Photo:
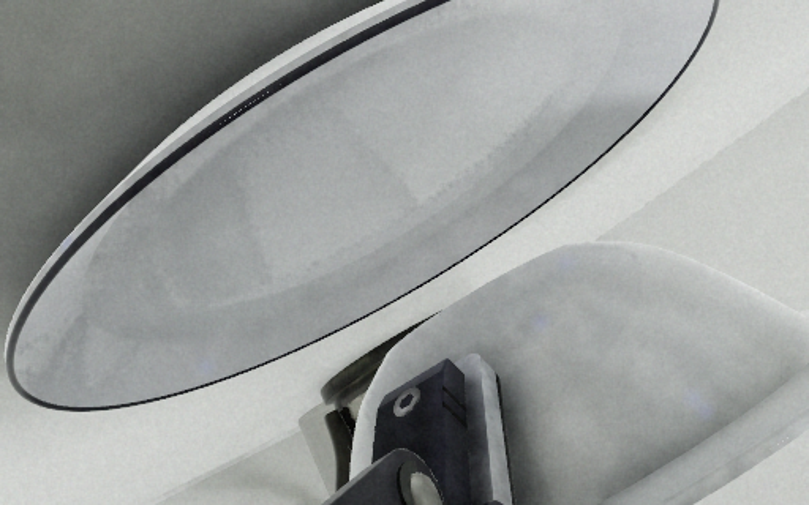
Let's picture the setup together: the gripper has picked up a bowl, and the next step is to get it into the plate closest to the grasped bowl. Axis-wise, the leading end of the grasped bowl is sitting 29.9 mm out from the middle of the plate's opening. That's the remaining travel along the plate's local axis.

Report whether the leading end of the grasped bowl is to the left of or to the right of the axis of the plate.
Right

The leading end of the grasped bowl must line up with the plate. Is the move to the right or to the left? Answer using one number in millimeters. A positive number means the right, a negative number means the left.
-10.7

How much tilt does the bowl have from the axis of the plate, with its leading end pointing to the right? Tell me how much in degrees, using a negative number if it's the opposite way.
1

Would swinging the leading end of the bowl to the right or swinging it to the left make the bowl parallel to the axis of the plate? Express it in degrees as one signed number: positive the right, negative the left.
-1

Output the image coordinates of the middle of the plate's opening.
(394, 230)

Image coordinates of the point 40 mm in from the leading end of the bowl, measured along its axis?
(566, 439)

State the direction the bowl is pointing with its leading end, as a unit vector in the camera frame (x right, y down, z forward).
[-0.49, -0.84, 0.24]

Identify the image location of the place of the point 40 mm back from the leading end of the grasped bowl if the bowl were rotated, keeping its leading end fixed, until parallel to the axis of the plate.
(567, 438)

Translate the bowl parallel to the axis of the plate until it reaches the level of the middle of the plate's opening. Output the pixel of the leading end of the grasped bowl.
(427, 210)
